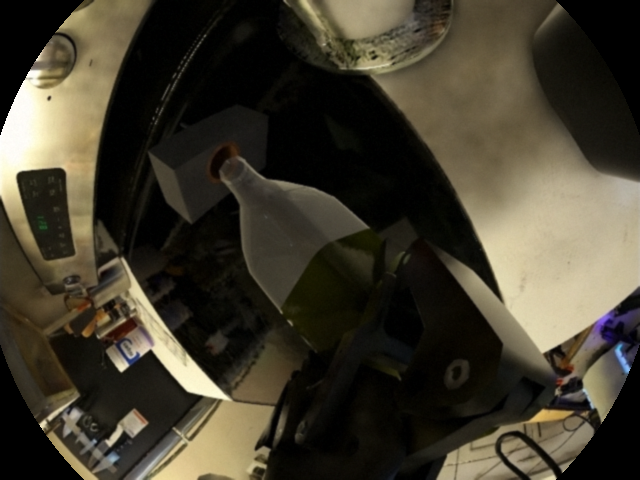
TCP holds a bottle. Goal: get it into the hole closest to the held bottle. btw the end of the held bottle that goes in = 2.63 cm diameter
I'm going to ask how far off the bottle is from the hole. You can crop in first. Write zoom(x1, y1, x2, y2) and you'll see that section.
zoom(190, 90, 360, 260)
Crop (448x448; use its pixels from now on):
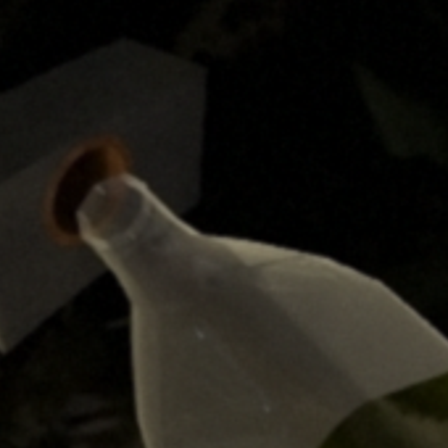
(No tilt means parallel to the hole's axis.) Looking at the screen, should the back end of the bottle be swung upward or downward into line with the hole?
upward
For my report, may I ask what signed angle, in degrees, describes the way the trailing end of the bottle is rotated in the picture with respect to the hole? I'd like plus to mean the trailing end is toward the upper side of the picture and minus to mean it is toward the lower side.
-10.8°
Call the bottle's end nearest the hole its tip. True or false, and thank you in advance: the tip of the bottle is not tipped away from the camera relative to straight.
False
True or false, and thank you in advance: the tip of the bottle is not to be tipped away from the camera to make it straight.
True
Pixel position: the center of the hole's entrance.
(90, 191)
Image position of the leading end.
(112, 209)
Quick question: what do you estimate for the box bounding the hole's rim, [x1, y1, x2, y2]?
[52, 146, 124, 235]
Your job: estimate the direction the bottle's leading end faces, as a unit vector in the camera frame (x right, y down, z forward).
[-0.67, -0.66, 0.34]
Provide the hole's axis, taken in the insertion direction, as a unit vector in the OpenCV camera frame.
[-0.83, -0.53, 0.16]
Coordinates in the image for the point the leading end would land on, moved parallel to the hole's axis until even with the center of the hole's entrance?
(93, 198)
